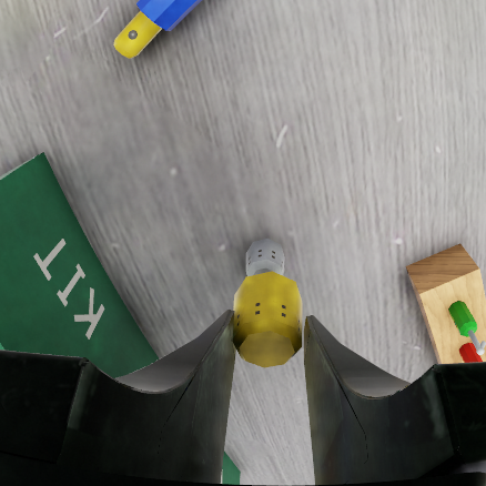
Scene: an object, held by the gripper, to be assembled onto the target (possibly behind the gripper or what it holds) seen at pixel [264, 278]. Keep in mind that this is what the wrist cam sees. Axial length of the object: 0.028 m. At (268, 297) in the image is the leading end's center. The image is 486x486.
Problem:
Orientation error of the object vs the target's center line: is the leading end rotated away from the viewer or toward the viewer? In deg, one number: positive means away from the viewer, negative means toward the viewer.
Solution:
-4.3
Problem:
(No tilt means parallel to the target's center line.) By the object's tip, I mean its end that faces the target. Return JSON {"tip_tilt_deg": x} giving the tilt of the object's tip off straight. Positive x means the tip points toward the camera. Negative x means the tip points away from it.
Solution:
{"tip_tilt_deg": 4.3}
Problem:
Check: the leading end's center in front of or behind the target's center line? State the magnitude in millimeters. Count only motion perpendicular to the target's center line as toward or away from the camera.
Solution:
in front, 4.2 mm
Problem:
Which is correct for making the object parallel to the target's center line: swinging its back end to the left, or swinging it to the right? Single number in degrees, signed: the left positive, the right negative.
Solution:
-0.4
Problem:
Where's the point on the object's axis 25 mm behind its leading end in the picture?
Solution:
(267, 343)
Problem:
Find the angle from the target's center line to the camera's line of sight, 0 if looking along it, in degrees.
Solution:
33.5°
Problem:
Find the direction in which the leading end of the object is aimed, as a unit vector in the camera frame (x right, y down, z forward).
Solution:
[-0.03, -0.63, 0.77]
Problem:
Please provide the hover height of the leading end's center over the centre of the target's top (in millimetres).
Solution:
20.0 mm
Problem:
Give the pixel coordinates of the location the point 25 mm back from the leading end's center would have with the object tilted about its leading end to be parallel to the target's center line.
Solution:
(267, 340)
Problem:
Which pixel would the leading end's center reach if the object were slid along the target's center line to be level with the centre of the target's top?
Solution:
(269, 270)
